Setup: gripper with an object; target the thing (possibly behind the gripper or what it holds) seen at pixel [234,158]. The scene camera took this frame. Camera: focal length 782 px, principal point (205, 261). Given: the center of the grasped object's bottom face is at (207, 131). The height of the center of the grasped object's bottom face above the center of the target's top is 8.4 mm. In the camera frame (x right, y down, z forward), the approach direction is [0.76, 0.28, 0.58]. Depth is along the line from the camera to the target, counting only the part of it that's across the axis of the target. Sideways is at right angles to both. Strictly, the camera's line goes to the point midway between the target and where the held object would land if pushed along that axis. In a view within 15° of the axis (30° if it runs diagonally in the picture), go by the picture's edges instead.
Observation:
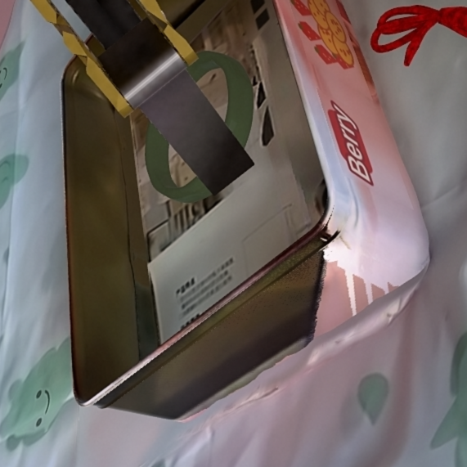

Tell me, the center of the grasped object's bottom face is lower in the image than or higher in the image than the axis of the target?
Higher
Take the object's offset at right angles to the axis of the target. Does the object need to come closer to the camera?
Yes.
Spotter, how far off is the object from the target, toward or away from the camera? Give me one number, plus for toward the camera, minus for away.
-17 mm
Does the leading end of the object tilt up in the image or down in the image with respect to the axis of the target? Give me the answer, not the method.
Up
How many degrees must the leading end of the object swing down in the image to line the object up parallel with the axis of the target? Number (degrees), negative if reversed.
5
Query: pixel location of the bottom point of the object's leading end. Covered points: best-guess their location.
(180, 199)
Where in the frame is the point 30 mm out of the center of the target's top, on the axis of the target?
(182, 133)
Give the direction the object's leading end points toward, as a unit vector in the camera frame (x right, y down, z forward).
[0.79, 0.20, 0.58]
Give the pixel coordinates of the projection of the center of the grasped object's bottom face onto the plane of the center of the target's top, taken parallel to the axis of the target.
(220, 137)
